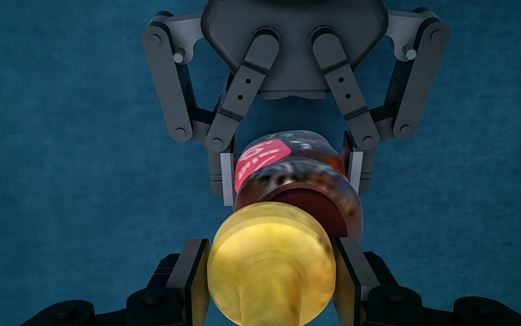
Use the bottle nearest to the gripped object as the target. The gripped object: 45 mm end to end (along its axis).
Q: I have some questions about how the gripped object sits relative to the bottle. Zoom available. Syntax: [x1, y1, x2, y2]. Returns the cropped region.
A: [120, 66, 380, 326]
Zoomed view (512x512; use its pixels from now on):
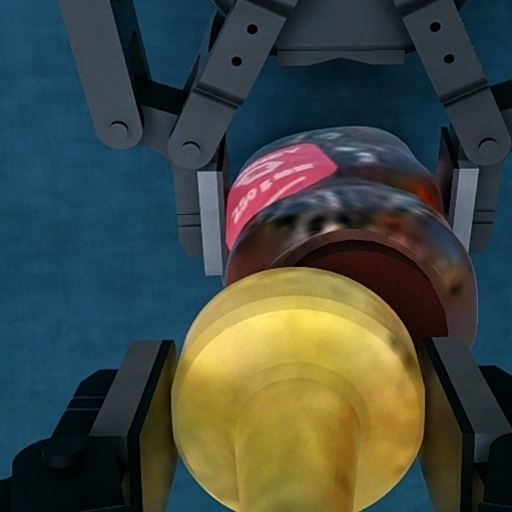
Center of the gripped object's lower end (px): x=297, y=377
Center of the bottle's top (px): x=358, y=337
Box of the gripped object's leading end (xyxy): [179, 264, 417, 482]
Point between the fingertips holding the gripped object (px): x=297, y=406
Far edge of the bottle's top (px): x=370, y=420
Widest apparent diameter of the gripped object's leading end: 238 px
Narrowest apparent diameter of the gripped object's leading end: 217 px
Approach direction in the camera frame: [0.00, -0.20, 0.98]
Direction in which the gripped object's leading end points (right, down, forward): [0.02, -0.26, 0.96]
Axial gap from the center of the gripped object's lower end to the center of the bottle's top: 26.8 mm
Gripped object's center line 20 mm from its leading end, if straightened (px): x=300, y=429
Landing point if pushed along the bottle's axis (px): x=294, y=324

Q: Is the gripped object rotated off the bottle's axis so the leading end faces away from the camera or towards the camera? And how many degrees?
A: 4° towards

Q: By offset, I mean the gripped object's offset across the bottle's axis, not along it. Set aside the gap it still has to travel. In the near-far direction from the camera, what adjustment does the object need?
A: Move it farther from the camera.

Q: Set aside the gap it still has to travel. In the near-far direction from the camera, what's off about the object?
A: It's too near the camera.

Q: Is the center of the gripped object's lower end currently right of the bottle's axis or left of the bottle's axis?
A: Left

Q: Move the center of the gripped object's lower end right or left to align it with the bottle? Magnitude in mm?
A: 12.5 mm right

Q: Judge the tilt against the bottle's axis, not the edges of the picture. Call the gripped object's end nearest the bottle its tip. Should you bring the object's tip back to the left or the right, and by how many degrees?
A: The left, 2°

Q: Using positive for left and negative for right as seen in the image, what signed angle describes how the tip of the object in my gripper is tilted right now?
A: -2°
